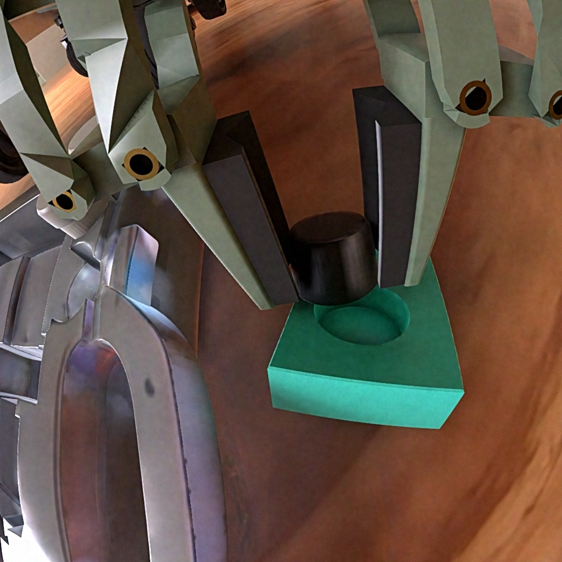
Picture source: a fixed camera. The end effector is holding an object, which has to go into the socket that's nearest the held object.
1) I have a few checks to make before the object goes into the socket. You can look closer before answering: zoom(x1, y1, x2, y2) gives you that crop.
zoom(210, 200, 440, 430)
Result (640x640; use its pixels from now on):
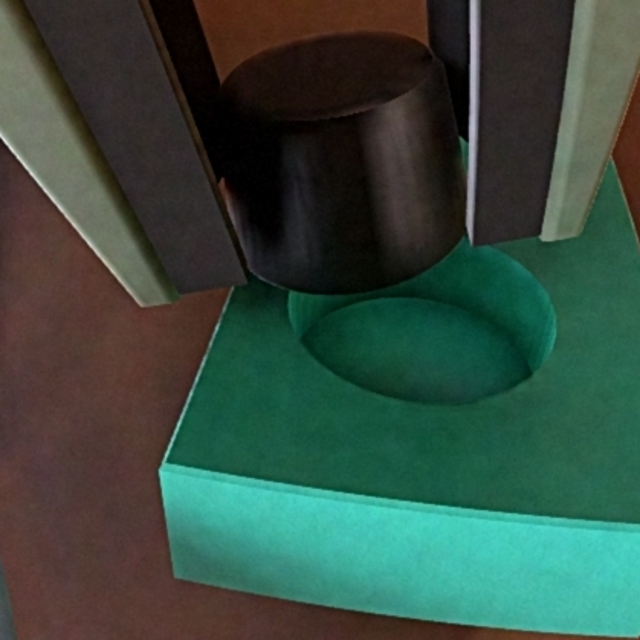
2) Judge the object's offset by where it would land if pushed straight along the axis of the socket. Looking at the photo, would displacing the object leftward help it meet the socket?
No
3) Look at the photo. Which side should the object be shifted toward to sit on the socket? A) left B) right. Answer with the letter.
B
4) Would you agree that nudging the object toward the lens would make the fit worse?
No
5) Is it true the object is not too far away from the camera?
No
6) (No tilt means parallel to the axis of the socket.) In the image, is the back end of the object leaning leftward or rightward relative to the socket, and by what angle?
Leftward, 10°
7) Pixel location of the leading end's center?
[351, 219]
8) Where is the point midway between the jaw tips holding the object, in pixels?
[345, 177]
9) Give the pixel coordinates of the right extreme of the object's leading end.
[472, 212]
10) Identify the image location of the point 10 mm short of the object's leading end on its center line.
[339, 146]
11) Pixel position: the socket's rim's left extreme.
[289, 290]
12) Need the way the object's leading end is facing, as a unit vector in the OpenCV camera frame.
[0.24, 0.81, 0.53]
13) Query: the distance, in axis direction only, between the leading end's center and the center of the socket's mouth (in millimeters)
7.1
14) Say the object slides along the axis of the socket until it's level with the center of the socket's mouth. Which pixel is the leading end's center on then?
[348, 267]
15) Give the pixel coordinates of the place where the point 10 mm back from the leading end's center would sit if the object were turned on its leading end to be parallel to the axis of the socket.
[355, 145]
